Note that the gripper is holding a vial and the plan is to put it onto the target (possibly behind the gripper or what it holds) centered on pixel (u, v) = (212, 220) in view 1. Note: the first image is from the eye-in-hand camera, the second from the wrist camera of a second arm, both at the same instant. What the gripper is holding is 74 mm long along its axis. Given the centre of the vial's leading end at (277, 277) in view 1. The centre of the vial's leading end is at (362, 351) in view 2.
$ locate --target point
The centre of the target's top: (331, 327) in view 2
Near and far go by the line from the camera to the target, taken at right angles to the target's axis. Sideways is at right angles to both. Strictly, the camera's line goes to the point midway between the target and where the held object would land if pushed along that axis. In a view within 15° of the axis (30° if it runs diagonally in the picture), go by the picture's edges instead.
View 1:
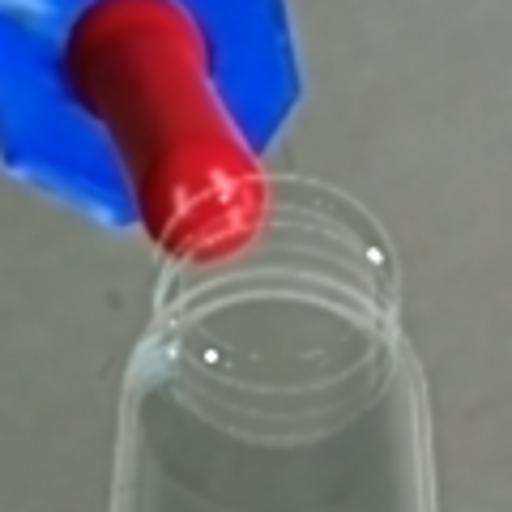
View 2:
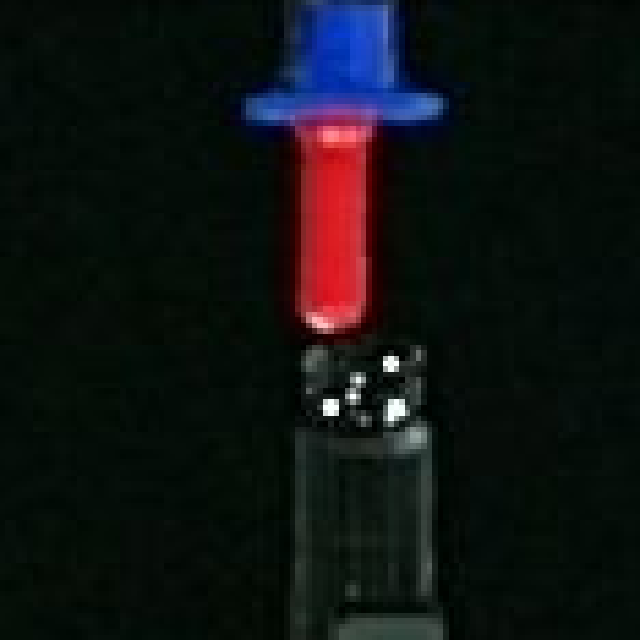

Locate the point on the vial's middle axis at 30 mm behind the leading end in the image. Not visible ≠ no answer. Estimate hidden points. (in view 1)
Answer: (275, 491)

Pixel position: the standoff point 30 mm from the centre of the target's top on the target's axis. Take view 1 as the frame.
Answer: (287, 374)

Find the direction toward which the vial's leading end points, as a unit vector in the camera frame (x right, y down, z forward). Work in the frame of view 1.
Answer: [-0.05, -0.75, 0.66]

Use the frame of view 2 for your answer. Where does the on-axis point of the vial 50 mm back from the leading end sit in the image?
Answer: (363, 579)

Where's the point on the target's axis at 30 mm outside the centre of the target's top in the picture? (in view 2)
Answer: (329, 475)

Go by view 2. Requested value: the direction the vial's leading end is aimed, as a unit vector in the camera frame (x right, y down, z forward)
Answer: [-0.08, -0.95, -0.31]

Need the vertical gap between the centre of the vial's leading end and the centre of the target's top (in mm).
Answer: 4.7 mm

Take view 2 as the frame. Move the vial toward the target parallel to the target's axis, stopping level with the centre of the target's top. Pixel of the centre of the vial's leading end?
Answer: (362, 328)

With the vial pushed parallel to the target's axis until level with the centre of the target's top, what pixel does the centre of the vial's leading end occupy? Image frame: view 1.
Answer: (265, 255)

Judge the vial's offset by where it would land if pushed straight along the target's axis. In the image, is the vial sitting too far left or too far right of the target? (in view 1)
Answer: Right

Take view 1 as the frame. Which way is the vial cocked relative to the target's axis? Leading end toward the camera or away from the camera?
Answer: Toward

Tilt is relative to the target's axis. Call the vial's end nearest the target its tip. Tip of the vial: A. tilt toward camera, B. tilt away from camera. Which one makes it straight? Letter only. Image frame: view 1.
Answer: B

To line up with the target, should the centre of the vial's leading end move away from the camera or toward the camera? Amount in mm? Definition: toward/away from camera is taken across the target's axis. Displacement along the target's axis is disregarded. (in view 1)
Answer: Toward, 5.8 mm

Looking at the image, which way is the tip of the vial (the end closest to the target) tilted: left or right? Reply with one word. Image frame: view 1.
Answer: right

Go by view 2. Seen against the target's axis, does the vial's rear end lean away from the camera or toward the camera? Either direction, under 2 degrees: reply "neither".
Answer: Away

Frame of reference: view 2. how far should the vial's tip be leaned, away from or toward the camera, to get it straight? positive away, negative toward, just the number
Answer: +17°

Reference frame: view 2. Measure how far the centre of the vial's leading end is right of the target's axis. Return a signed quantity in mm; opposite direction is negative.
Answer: 6.1

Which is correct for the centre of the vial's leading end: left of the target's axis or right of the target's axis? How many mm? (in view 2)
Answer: Right, 6.1 mm
